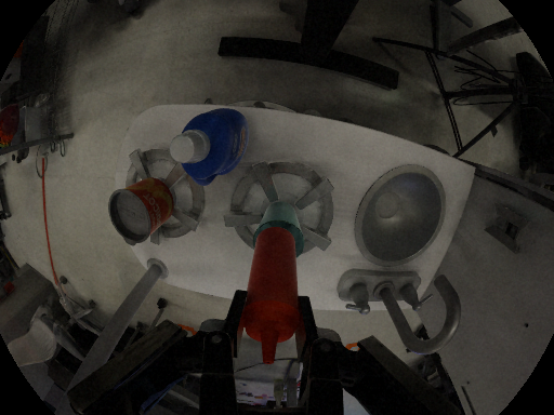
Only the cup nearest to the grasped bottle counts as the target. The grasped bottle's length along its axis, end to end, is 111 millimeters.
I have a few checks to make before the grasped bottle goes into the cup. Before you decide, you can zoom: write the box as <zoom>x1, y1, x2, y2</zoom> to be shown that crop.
<zoom>150, 120, 400, 370</zoom>
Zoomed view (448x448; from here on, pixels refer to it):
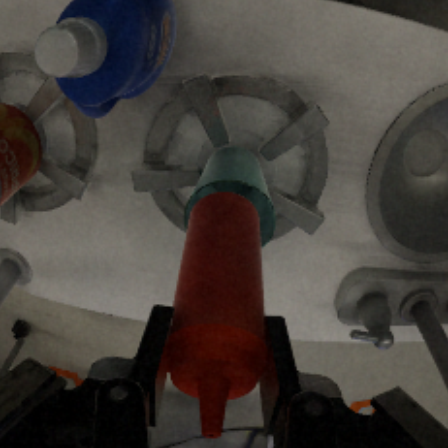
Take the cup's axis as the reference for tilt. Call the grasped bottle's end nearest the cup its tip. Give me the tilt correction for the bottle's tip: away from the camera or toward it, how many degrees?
Away from the camera, 3°
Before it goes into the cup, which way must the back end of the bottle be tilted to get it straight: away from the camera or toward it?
The back end must be tilted 3° toward the camera.
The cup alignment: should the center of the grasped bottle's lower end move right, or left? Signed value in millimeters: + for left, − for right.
-2.7
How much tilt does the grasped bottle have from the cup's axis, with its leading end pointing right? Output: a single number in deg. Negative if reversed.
0
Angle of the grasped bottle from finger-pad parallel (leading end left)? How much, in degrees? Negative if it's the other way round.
0
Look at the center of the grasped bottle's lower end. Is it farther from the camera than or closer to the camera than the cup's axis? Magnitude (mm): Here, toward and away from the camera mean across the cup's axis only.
5.4 mm closer
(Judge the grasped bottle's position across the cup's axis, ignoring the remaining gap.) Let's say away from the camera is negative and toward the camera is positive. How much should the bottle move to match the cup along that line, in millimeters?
-5.4 mm
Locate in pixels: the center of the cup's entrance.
x=229, y=221
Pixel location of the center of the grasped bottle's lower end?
x=224, y=220
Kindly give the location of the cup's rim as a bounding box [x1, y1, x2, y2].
[185, 181, 273, 257]
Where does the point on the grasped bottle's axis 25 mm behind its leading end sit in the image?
x=222, y=252
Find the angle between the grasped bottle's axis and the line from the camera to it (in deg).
34
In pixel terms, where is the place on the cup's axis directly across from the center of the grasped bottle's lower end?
x=229, y=230
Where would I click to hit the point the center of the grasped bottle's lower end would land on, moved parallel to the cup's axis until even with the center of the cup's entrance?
x=225, y=212
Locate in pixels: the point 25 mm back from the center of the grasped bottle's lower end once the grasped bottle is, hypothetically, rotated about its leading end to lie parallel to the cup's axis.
x=222, y=249
